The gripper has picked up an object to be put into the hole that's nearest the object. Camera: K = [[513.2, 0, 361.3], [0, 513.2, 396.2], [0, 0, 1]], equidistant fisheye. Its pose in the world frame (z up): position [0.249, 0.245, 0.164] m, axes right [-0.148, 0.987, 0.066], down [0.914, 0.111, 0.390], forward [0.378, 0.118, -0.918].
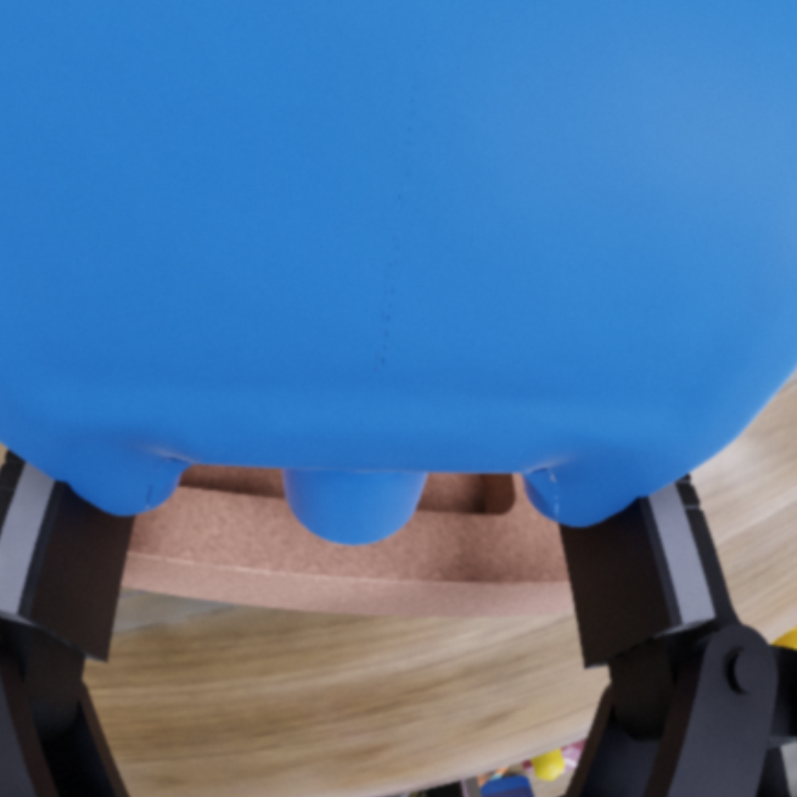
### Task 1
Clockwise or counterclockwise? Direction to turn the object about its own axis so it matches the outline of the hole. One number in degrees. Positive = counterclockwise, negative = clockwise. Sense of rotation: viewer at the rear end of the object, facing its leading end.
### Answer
-1
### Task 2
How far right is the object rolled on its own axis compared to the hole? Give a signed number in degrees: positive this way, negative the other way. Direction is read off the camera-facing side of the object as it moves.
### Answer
1
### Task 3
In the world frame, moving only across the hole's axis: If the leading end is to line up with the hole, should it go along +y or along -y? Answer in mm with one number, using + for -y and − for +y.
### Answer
-2
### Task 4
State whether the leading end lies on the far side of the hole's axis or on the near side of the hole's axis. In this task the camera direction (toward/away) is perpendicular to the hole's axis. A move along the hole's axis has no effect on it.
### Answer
near side
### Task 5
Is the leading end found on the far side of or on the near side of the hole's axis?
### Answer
near side
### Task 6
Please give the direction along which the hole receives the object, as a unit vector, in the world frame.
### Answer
[0.88, 0.00, -0.47]
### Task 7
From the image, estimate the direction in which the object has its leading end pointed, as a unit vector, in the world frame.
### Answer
[0.88, 0.09, -0.46]
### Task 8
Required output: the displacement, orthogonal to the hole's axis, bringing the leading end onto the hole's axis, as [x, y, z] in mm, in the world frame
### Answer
[-11.9, 1.9, -22.7]
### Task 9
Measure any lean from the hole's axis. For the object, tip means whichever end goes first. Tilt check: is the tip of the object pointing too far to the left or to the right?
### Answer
right
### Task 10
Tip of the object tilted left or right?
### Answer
Right
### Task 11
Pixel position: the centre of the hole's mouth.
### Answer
(342, 453)
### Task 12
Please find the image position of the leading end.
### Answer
(352, 485)
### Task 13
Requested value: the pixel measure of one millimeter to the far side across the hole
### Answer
3.8
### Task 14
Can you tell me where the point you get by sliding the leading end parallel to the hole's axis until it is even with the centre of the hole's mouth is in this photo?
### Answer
(328, 562)
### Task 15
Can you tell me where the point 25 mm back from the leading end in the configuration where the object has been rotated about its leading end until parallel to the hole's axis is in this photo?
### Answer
(387, 368)
